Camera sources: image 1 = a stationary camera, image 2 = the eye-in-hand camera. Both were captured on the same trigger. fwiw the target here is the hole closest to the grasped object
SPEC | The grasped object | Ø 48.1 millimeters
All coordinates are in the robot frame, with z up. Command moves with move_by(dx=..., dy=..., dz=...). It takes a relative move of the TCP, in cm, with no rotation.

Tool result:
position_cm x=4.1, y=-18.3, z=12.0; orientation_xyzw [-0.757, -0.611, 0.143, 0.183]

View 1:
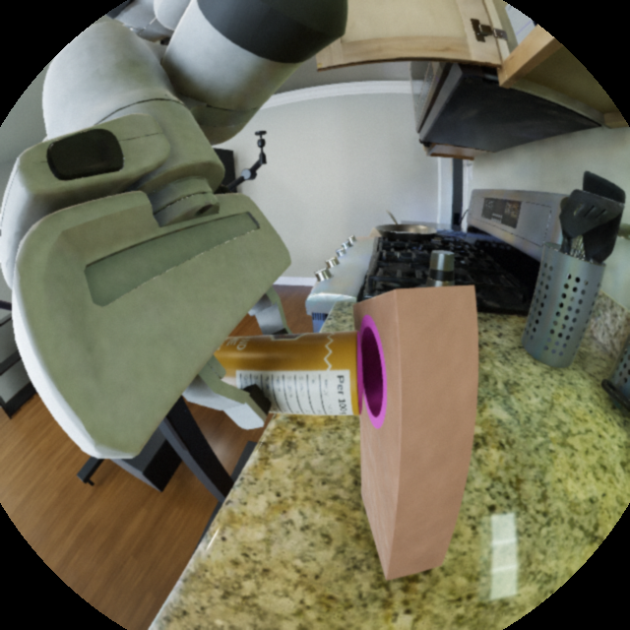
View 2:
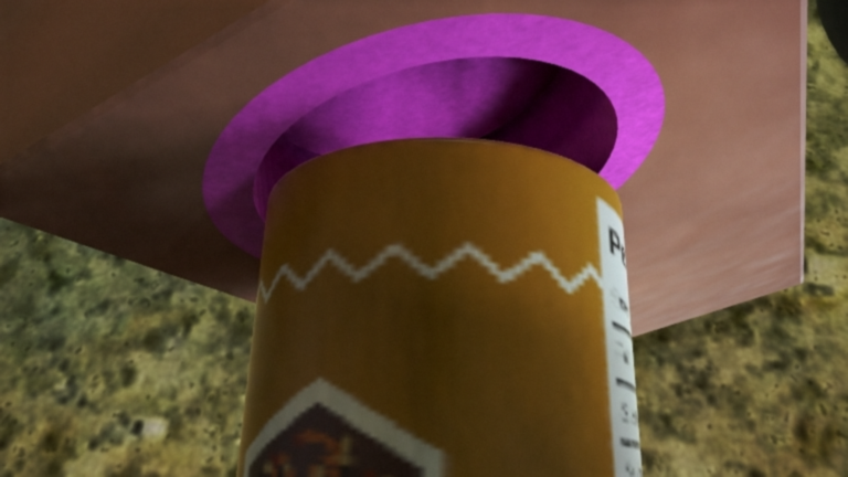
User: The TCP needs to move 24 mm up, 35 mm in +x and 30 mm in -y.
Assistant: move_by(dx=3.5, dy=-3.0, dz=2.4)
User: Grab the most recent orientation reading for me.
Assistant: [-0.757, -0.611, 0.143, 0.183]
